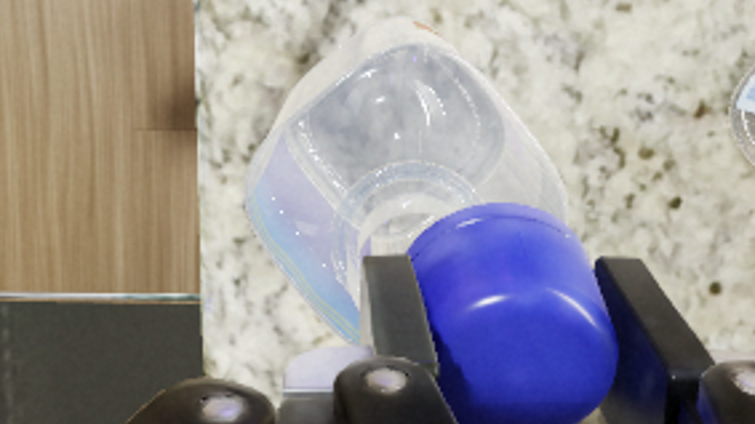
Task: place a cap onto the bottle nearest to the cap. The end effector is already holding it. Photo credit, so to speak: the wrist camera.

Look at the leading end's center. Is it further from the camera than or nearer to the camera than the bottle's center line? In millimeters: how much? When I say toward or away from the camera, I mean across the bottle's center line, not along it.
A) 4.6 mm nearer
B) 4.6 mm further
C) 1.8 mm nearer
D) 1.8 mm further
C
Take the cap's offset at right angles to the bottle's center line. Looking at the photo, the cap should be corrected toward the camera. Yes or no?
No
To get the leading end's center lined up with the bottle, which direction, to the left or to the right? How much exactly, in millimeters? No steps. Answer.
left, 11.7 mm
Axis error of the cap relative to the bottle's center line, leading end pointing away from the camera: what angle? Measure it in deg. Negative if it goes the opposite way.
-20
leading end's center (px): (492, 282)
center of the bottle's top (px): (416, 272)
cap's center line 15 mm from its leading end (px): (508, 345)
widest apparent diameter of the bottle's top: 142 px
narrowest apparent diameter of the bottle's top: 134 px
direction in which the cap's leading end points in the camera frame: [-0.01, -0.48, 0.87]
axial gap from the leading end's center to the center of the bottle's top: 22.0 mm
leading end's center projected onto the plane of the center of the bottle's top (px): (477, 246)
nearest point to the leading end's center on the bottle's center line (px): (423, 311)
